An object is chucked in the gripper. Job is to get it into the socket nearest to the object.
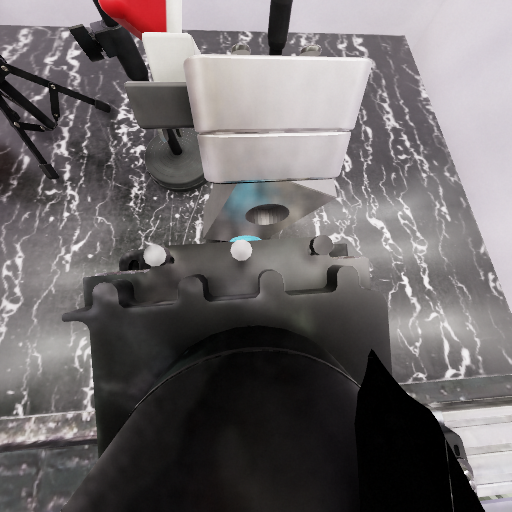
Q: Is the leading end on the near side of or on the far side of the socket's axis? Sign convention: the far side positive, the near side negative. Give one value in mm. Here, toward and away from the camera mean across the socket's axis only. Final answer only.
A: 10.5
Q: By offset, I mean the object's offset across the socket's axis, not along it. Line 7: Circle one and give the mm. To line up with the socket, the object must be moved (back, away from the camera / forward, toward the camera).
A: Forward, toward the camera, 10.5 mm
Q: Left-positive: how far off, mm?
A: 23.5 mm
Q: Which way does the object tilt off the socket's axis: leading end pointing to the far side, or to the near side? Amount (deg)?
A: Far side, 8 degrees
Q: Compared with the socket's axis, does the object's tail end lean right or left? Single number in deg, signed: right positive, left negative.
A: 1
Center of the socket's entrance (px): (267, 215)
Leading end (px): (245, 242)
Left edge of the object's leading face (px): (228, 243)
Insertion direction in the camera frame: [-0.06, -0.97, 0.22]
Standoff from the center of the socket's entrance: 22.5 mm
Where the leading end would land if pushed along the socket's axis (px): (244, 221)
